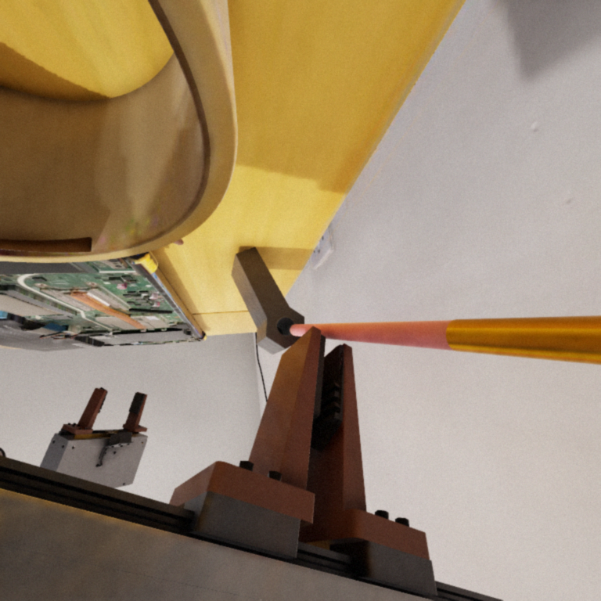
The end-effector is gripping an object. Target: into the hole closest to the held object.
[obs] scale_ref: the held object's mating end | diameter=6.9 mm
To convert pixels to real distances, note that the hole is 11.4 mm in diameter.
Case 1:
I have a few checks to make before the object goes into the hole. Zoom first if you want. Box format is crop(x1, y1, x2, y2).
crop(230, 280, 330, 380)
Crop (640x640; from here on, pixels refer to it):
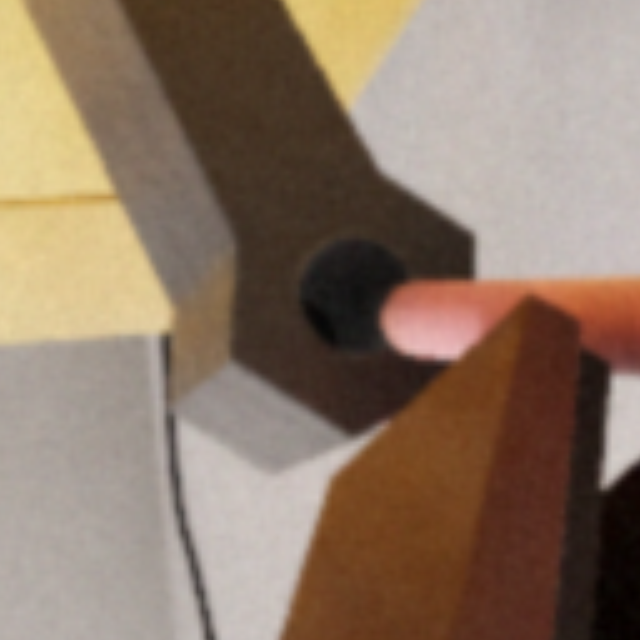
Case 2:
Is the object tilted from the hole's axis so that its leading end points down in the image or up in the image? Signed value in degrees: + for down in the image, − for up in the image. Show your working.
Leading end at [407, 318]
30 mm back along its center line: [537, 323]
If it were straight, that would be at [511, 254]
The difference has a component of 65.9 px down in the image
At about 12.49 px/mm, that's 65.9 / 12.49 = 5.3 mm
Its back end leans asin(5.3 / 30) = 10° that way, so its leading end points up in the image
Final answer: -10
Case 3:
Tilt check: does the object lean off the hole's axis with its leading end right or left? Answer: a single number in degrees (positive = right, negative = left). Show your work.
Leading end at [407, 318]
30 mm back along its center line: [537, 323]
If it were straight, that would be at [511, 254]
The difference has a component of 27.1 px right
At about 11.98 px/mm, that's 27.1 / 11.98 = 2.3 mm
Its back end leans asin(2.3 / 30) = 4° that way, so its leading end points left
Final answer: -4
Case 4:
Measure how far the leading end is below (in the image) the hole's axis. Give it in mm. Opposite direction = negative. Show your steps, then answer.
Leading end at [407, 318], hole at [357, 294]
Gap along the axis ≈ 5.7 mm
Pushed straight in, it lands at [391, 328]
Its miss has a component of 31.5 px down in the image
Scale that way ≈ 10.19 px/mm
Offset = 31.5 / 10.19 = 3.1 mm
Final answer: 3.1
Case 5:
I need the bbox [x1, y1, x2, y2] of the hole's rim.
[300, 237, 414, 353]
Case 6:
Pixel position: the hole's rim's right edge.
[415, 298]
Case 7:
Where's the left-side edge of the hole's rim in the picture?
[299, 291]
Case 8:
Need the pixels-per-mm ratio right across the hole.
10.0
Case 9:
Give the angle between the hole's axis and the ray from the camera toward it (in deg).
18
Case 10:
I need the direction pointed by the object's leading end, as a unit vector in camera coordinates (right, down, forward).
[-0.36, 0.08, 0.93]
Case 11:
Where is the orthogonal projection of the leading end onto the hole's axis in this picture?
[373, 284]
